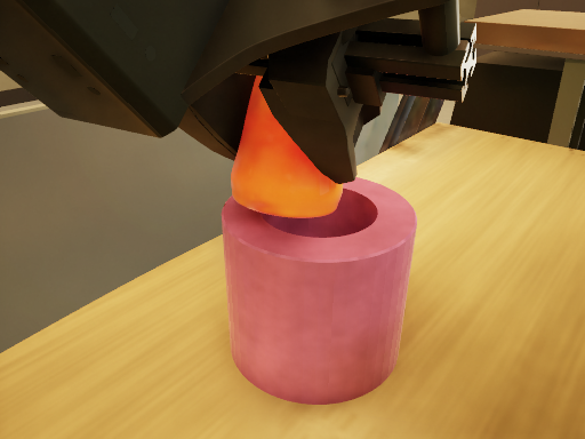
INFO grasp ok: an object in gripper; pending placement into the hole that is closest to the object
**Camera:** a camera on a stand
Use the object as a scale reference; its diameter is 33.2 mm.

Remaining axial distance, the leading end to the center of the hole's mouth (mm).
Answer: 2.6 mm

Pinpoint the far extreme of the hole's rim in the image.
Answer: (317,184)

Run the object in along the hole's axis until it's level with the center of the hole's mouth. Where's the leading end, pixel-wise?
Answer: (284,211)

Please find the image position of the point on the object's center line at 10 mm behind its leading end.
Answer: (288,171)

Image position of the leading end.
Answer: (284,203)

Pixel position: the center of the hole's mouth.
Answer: (318,208)

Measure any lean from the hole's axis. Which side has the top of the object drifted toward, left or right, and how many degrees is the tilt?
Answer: Right, 6.4°

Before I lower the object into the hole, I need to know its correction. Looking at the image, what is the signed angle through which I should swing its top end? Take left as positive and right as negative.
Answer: 6.4°

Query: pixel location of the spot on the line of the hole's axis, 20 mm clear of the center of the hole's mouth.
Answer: (320,146)

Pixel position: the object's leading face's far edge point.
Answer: (285,189)

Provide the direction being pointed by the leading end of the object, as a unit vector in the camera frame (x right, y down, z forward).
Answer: [-0.12, 0.94, 0.32]

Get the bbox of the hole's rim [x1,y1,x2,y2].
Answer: [260, 185, 377, 237]

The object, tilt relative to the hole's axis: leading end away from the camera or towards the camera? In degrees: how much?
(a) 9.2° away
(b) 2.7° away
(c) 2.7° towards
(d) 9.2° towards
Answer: d

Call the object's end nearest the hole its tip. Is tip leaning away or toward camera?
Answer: toward

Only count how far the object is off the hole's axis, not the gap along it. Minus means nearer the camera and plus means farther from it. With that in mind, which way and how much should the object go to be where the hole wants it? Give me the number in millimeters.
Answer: +2.3 mm

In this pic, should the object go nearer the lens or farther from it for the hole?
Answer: Farther
